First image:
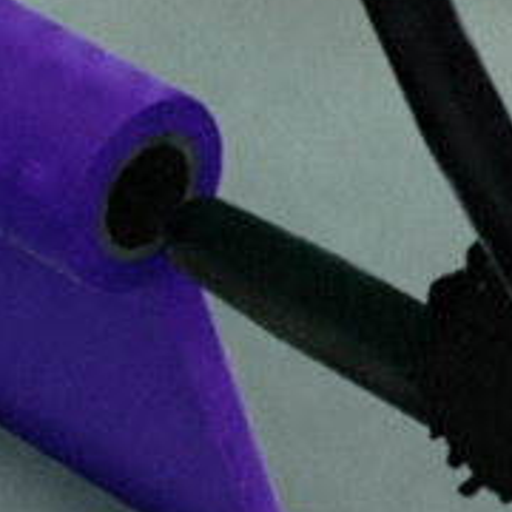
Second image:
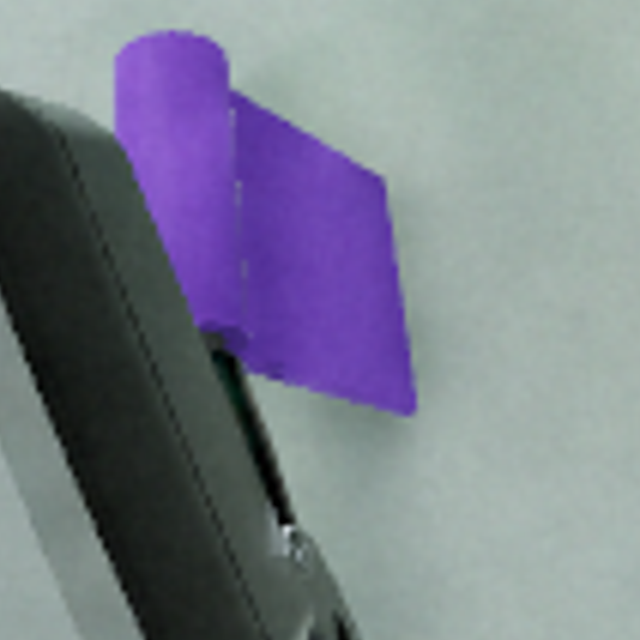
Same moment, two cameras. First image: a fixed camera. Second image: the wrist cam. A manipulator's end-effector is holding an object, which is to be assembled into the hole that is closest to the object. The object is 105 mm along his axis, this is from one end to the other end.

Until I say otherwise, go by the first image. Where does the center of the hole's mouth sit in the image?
x=147, y=196
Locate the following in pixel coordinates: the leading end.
x=174, y=220
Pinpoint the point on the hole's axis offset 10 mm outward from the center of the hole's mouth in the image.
x=219, y=238
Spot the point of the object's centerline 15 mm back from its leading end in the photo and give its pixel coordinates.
x=299, y=290
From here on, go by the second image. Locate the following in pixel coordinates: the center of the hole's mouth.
x=184, y=345
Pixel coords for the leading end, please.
x=212, y=353
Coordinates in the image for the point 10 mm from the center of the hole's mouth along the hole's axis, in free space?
x=187, y=405
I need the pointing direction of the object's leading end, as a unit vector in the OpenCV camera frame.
[-0.28, -0.88, 0.39]
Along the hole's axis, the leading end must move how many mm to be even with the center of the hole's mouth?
1 mm
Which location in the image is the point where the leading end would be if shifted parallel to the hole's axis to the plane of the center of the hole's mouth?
x=211, y=349
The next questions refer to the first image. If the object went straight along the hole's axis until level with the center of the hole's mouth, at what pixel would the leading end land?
x=169, y=217
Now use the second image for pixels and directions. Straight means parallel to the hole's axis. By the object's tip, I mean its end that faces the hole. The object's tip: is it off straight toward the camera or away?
Toward, by 5°.
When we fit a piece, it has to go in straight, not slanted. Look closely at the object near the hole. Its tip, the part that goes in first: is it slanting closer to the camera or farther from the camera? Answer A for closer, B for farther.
A
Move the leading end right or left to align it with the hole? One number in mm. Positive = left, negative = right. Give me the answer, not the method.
4
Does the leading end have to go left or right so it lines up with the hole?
left
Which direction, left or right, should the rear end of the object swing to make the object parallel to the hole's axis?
left
